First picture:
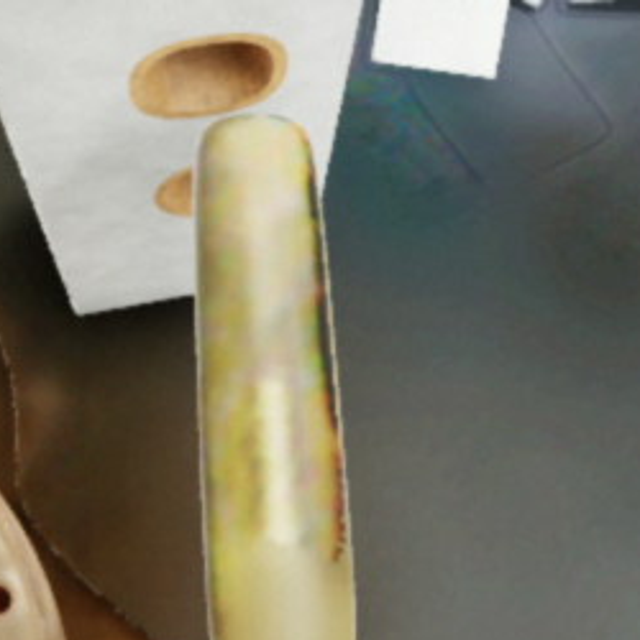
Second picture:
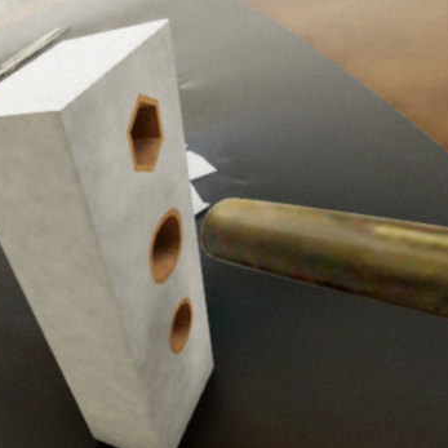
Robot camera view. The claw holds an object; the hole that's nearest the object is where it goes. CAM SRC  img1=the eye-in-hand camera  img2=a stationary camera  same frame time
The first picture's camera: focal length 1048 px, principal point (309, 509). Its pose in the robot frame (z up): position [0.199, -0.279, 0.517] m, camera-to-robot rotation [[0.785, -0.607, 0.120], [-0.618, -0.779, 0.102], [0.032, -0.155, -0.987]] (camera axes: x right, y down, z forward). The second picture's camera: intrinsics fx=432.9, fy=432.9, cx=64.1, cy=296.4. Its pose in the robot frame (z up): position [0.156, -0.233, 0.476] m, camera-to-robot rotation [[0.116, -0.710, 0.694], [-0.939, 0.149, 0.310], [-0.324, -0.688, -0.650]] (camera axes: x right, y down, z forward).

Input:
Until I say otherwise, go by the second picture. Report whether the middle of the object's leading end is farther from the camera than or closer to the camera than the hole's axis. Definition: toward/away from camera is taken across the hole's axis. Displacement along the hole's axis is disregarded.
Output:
Closer

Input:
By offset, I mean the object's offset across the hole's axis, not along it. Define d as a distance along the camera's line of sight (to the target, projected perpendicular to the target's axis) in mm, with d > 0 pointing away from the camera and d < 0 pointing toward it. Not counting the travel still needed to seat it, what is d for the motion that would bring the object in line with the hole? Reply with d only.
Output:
0.7

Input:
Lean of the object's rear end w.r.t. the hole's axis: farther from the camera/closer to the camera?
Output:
Closer

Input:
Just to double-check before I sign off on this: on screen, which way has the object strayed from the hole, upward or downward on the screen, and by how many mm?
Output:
Upward, 5.0 mm

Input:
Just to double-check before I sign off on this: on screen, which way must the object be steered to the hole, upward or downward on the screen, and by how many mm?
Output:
Downward, 5.0 mm

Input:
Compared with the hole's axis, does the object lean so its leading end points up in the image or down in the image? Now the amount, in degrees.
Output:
Up, 7°

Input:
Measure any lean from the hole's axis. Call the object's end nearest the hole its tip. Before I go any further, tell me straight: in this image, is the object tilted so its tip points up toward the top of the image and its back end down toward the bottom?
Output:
Yes
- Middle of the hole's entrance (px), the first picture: (208, 78)
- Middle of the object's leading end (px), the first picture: (252, 130)
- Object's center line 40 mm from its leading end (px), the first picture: (275, 528)
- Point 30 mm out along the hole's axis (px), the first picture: (271, 348)
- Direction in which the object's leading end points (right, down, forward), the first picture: [-0.06, -0.99, 0.14]
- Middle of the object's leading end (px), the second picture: (210, 225)
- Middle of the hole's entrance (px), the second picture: (167, 246)
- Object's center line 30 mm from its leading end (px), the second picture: (389, 261)
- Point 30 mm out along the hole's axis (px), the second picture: (327, 263)
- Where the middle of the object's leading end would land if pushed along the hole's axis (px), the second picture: (168, 222)
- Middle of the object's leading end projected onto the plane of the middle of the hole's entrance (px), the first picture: (233, 50)

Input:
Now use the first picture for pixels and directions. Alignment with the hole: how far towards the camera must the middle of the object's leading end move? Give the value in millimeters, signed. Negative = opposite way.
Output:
-4.0
